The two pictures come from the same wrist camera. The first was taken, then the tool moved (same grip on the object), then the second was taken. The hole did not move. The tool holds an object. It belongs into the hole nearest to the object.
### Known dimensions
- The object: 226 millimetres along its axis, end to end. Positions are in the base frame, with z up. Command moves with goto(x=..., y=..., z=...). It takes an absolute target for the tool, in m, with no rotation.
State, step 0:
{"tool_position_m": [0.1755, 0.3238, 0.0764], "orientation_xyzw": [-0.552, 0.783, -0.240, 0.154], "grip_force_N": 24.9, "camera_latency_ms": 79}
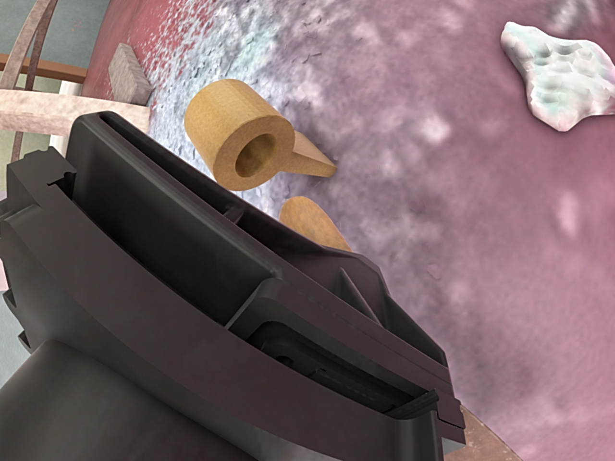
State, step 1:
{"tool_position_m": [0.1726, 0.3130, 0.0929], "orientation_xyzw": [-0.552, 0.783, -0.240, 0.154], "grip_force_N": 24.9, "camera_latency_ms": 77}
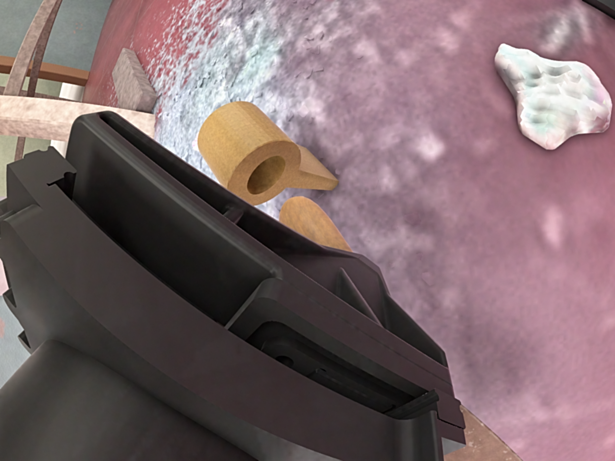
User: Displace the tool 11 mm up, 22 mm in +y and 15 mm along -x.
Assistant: goto(x=0.1576, y=0.3350, z=0.1039)
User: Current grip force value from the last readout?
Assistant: 24.9 N
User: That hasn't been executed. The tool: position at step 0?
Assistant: [0.1755, 0.3238, 0.0764]
